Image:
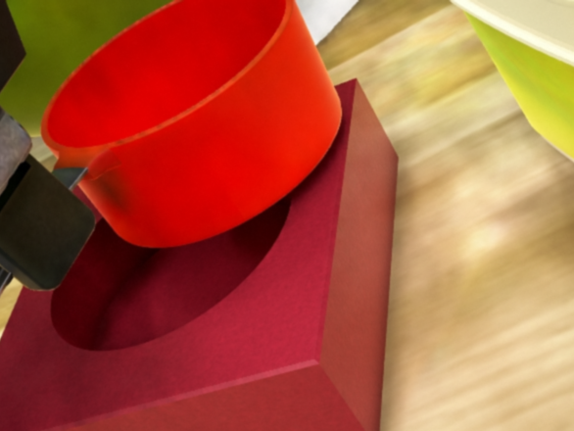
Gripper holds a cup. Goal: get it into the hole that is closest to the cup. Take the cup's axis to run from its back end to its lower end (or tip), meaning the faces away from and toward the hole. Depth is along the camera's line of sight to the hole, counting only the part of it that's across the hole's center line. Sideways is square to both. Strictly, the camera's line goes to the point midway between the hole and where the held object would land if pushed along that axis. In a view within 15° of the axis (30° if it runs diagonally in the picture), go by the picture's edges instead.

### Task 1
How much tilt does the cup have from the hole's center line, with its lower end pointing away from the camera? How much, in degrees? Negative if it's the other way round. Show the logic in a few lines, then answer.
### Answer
If it were straight, the cup would be seen about 62° from end-on
It's seen about 63° from end-on
Its back end leans 63 - 62 = 1° away from the camera, so its lower end points toward the camera
Answer: -1
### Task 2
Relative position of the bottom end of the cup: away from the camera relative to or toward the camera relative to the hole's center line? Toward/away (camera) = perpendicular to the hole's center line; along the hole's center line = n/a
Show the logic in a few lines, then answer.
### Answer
Lower end at (225, 162), hole at (167, 244)
Gap along the axis ≈ 2.5 mm
Pushed straight in, it lands at (230, 169)
Its miss has a component of 26.1 px away from the camera
Scale that way ≈ 1.81 px/mm
Offset = 26.1 / 1.81 = 14.4 mm
Answer: Away
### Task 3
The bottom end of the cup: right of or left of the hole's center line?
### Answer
Right
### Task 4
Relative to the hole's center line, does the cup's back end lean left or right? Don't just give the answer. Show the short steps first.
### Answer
Lower end at (225, 162)
30 mm back along its center line: (171, 72)
If it were straight, that would be at (168, 75)
The difference has a component of 3.9 px right
At about 3.89 px/mm, that's 3.9 / 3.89 = 1.0 mm
Its back end leans asin(1.0 / 30) = 2° that way, so its lower end points left
Answer: Right
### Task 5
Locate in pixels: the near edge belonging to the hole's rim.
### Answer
(207, 311)
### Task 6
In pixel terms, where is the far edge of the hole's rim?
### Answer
(135, 190)
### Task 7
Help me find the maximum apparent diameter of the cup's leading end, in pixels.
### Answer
259 px
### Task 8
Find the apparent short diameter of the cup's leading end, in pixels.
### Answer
116 px
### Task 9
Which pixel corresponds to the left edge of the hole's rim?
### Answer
(52, 323)
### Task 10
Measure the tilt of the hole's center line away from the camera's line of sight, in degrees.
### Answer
60°
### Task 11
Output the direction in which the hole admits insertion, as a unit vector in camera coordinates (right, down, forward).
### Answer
[0.46, 0.68, 0.57]
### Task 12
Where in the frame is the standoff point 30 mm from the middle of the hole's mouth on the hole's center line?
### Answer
(104, 158)
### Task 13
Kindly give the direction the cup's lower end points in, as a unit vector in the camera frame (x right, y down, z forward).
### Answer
[0.44, 0.71, 0.55]
